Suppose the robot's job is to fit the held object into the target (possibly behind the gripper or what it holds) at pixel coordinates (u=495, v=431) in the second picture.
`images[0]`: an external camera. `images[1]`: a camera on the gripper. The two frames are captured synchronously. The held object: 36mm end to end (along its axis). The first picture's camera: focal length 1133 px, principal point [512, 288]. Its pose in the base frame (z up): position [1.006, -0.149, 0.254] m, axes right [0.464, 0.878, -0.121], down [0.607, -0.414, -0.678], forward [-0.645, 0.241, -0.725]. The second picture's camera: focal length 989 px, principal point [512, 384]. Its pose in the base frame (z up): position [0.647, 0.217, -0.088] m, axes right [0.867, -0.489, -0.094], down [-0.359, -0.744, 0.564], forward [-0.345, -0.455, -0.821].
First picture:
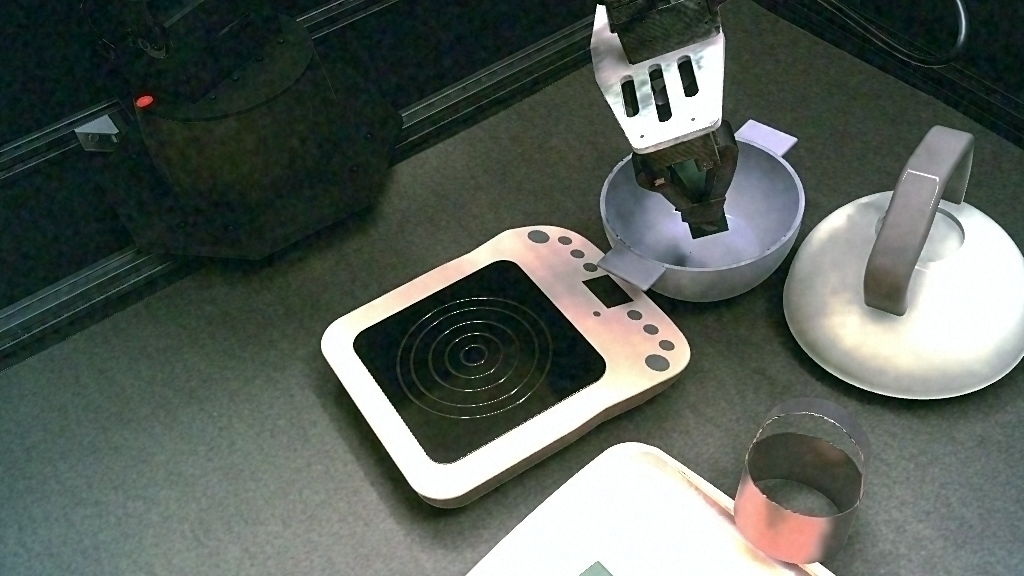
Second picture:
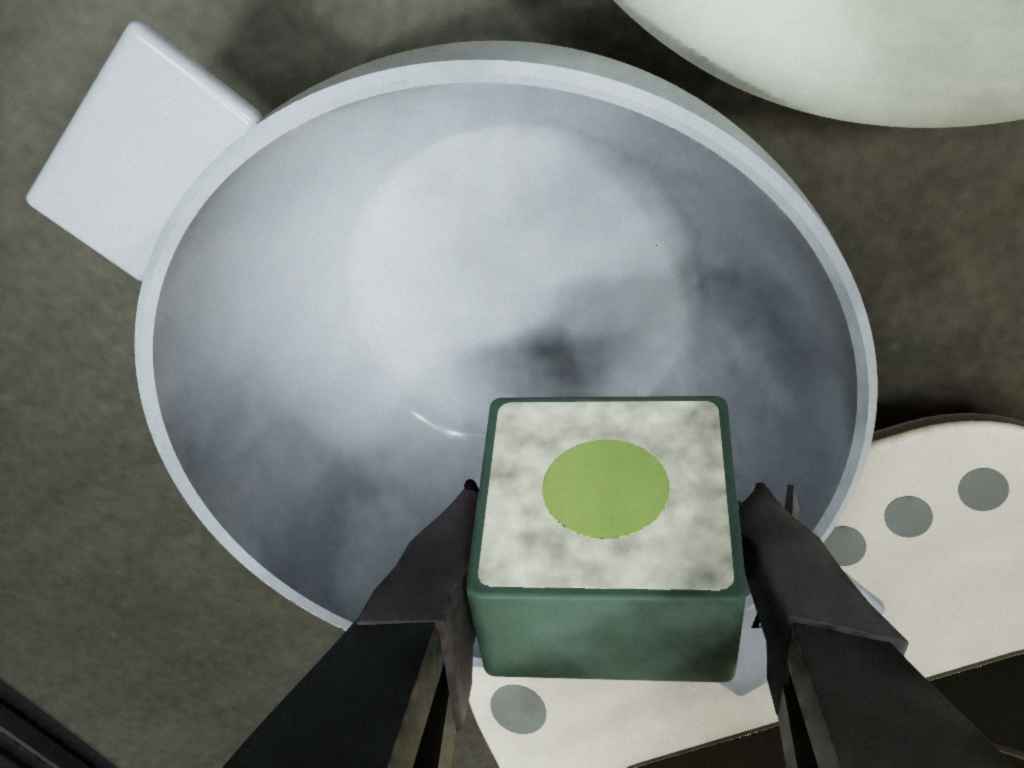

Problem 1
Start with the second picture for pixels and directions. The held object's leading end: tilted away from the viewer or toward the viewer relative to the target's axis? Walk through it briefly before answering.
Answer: Leading end at [608, 441]
30 mm back along its center line: [606, 601]
If it were straight, that would be at [605, 575]
The difference has a component of 28.9 px away from the viewer
At about 5.14 px/mm, that's 28.9 / 5.14 = 5.6 mm
Its back end leans asin(5.6 / 30) = 11° that way, so its leading end points toward the viewer
So: toward
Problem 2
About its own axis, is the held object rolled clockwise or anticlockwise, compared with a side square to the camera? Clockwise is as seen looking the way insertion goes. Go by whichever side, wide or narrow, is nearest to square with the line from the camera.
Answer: anticlockwise
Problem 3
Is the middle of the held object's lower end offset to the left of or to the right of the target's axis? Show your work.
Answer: Leading end at [608, 441], target at [495, 431]
Gap along the axis ≈ 2.7 mm
Pushed straight in, it lands at [608, 431]
Its miss has a component of 112.8 px to the right
Scale that way ≈ 6.08 px/mm
Offset = 112.8 / 6.08 = 18.6 mm
So: right
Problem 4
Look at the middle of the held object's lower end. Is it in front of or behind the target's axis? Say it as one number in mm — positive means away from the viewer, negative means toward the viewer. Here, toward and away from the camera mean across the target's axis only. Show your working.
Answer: The second picture: leading end at [608, 441], target at [495, 431]
The first picture: leading end at [706, 214], target at [700, 197]
Let g be the gap along the axis, d the offset away from the second picture's camera, and s the offset to the right in the second picture
s ≈ 18.6 mm
In the second picture it looks -1.6 mm out along the axis: 0.61 g + 0.79 d - 0.07 s = -1.6
In the first picture it looks 3.0 mm across the axis (right is positive): -1.0 d + 0.03 s = 3.0
Solving: g = 2.7 mm, d = -2.4 mm
So: -2.4
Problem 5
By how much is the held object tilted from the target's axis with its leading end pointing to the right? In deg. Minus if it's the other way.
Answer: -1
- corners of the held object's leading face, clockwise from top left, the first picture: [683, 199], [718, 189], [729, 231], [692, 240]
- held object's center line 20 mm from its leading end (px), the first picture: [699, 191]
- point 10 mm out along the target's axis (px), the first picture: [700, 184]
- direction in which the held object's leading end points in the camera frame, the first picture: [0.31, 0.64, 0.70]
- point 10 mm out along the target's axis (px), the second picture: [488, 469]
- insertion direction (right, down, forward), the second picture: [0.09, -0.56, 0.82]
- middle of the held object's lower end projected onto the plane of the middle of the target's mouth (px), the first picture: [706, 218]
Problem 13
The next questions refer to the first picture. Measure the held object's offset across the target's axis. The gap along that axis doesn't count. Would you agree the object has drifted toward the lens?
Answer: Yes
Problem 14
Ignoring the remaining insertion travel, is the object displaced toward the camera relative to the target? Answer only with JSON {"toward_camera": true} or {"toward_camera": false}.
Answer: {"toward_camera": true}
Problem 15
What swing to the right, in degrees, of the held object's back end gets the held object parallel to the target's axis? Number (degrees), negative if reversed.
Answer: 11
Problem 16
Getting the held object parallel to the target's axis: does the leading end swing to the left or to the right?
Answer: left
